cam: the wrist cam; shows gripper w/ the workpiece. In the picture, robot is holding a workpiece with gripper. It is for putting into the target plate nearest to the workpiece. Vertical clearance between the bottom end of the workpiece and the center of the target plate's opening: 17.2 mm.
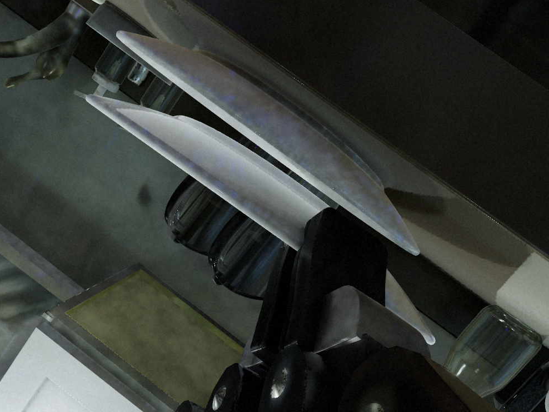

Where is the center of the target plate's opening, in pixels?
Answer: [271, 152]
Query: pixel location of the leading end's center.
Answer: [275, 192]
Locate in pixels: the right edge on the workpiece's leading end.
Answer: [370, 260]
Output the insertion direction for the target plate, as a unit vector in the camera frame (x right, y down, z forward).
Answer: [0.59, -0.80, -0.12]
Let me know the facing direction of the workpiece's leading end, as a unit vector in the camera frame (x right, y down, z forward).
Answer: [0.58, -0.81, 0.08]
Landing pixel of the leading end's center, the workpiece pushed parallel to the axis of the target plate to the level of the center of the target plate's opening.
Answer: [293, 168]
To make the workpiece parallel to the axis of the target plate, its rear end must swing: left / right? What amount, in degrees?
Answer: 0 deg
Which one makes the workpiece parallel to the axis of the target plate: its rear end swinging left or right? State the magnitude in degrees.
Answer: 0 deg
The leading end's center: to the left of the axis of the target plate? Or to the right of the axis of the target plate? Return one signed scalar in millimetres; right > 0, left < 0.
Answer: 16.4
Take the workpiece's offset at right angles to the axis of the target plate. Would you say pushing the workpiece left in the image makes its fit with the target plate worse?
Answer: No
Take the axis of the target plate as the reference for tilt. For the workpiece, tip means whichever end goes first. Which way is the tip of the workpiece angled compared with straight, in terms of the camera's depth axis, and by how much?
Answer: Away from the camera, 11°
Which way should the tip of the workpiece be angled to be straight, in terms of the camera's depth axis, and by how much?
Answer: Toward the camera, 11°
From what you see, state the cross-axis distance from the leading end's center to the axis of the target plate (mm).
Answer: 24.3
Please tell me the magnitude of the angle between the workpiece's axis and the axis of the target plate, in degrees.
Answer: 11
